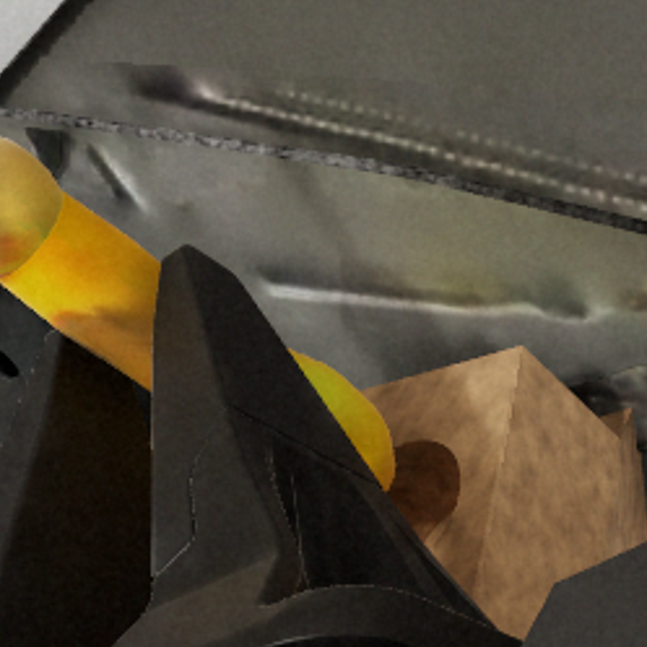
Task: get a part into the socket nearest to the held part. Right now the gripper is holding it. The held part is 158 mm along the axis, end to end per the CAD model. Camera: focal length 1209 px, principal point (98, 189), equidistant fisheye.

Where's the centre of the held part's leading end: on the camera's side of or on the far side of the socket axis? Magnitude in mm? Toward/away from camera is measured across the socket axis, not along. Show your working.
Leading end at (365, 483), socket at (396, 506)
Gap along the axis ≈ 2.0 mm
Pushed straight in, it lands at (373, 489)
Its miss has a component of 28.8 px away from the camera
Scale that way ≈ 4.25 px/mm
Offset = 28.8 / 4.25 = 6.8 mm
Answer: Far side, 6.8 mm

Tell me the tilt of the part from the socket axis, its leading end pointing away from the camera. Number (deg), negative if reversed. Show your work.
If it were straight, the part would be seen about 51° from end-on
It's seen about 51° from end-on
Its back end leans 51 - 51 = 0°
Answer: 0

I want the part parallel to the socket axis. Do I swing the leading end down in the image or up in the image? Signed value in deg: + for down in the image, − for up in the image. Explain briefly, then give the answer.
Leading end at (365, 483)
50 mm back along its center line: (127, 299)
If it were straight, that would be at (124, 304)
The difference has a component of 5.4 px up in the image
At about 7.64 px/mm, that's 5.4 / 7.64 = 0.7 mm
Its back end leans asin(0.7 / 50) = 1° that way, so its leading end points down in the image
Answer: -1
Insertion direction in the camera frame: [0.73, 0.58, 0.35]
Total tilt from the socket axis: 1°
